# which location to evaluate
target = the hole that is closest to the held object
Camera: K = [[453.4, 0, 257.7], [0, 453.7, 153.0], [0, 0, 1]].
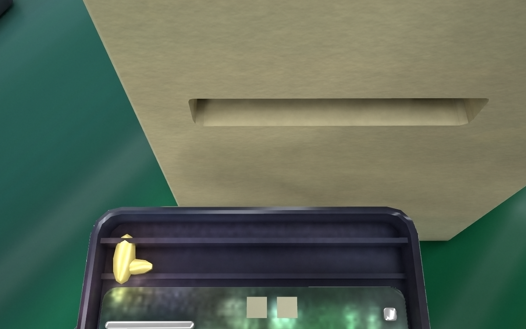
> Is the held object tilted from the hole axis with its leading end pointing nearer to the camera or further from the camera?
Nearer

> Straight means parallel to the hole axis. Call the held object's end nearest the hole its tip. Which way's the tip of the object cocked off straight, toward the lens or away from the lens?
Toward

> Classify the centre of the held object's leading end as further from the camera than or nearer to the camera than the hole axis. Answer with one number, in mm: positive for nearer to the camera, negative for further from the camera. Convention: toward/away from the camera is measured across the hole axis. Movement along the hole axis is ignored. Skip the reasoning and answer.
-1
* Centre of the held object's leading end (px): (254, 211)
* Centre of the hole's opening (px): (335, 112)
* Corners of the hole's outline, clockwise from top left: (187, 98), (491, 98), (468, 125), (194, 126)
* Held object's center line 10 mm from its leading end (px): (254, 274)
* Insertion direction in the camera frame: [0.00, -0.90, 0.44]
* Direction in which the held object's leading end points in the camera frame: [0.00, -0.93, 0.38]
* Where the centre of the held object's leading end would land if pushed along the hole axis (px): (254, 118)
